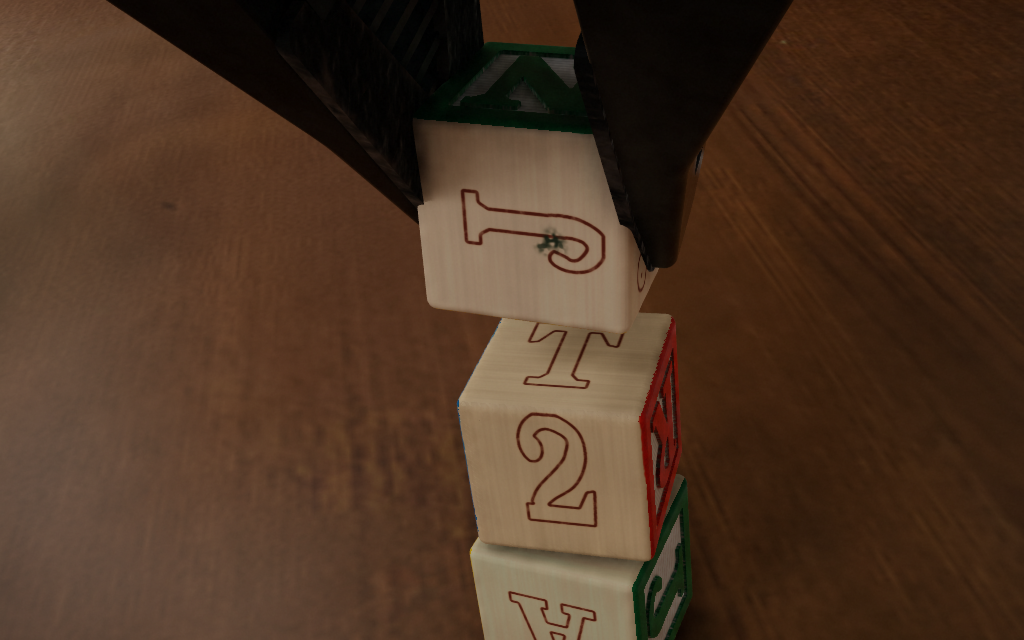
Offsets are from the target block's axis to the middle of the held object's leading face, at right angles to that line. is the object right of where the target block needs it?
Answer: no
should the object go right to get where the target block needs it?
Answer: yes
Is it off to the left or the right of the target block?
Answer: left
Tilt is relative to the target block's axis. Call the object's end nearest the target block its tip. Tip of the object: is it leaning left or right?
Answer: Left.
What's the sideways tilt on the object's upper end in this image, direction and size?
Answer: Right, 3°
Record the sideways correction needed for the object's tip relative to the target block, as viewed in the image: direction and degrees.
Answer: Right, 3°
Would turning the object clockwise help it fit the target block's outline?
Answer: No.
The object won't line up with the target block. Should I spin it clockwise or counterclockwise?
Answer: Spin it 3° counterclockwise.
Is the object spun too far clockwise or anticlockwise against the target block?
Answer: clockwise
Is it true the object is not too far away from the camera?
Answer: Yes
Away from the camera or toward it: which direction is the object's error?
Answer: Toward the camera.
